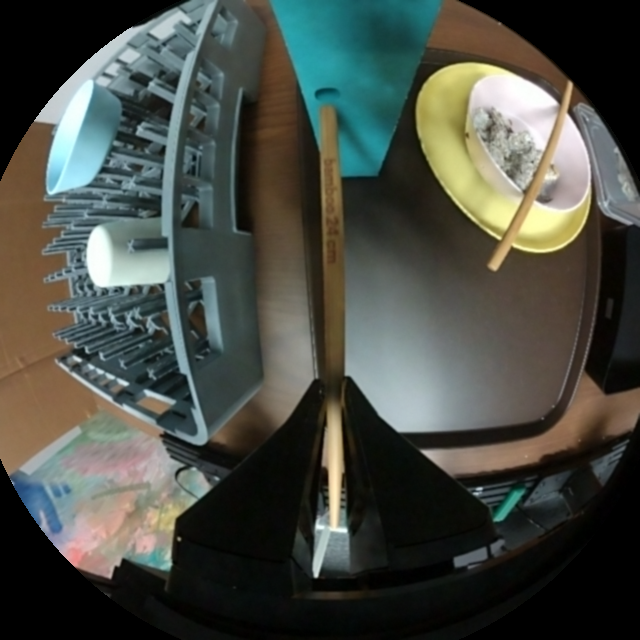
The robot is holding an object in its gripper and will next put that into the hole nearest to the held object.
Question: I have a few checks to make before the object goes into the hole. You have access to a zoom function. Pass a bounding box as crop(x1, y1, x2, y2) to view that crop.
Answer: crop(290, 60, 390, 160)
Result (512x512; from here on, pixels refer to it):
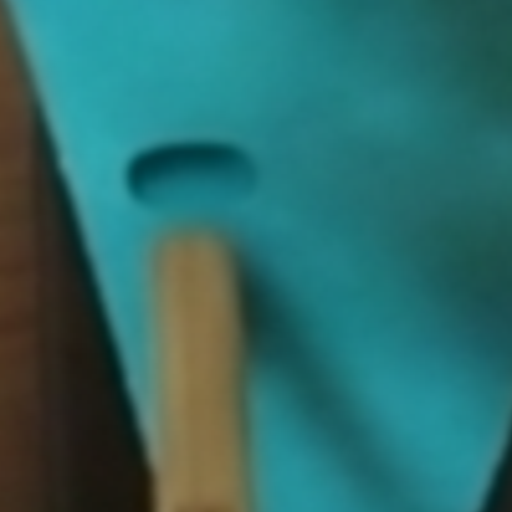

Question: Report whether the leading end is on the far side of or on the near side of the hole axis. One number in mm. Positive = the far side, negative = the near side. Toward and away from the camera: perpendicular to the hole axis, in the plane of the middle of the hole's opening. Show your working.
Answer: Leading end at (192, 245), hole at (191, 177)
Gap along the axis ≈ 1.4 mm
Pushed straight in, it lands at (191, 233)
Its miss has a component of 56.1 px to the far side
Scale that way ≈ 6.6 px/mm
Offset = 56.1 / 6.6 = 8.5 mm
Answer: 8.5

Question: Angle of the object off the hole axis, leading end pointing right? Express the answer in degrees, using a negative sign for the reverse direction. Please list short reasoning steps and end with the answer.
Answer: Leading end at (192, 245)
10 mm back along its center line: (197, 331)
If it were straight, that would be at (199, 334)
The difference has a component of 1.7 px left
At about 12.4 px/mm, that's 1.7 / 12.4 = 0.1 mm
Its tail end leans asin(0.1 / 10) = 1° that way, so its leading end points right
Answer: 1
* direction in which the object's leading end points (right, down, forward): [-0.03, -0.98, -0.20]
